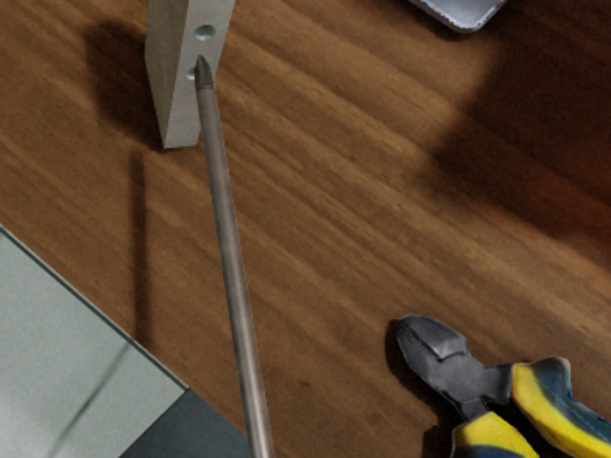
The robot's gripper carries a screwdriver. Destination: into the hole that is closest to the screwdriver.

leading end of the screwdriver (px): [199, 55]
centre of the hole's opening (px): [204, 32]
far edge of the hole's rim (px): [206, 39]
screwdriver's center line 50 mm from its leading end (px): [221, 198]
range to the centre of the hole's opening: 21.0 cm
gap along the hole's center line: 6.0 mm
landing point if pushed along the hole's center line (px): [195, 37]
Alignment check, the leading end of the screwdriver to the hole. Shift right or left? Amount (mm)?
right, 3.0 mm
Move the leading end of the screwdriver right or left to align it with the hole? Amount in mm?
right, 3.0 mm
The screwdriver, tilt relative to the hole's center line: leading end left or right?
right
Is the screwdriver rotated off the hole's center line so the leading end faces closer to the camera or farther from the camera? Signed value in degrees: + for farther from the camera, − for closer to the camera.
11
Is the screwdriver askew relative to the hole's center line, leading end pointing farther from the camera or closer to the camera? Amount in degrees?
farther, 11°
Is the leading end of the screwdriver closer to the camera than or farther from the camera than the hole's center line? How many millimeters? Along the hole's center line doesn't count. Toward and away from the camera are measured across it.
farther, 1.6 mm
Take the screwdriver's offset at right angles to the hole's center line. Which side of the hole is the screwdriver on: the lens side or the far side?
the far side
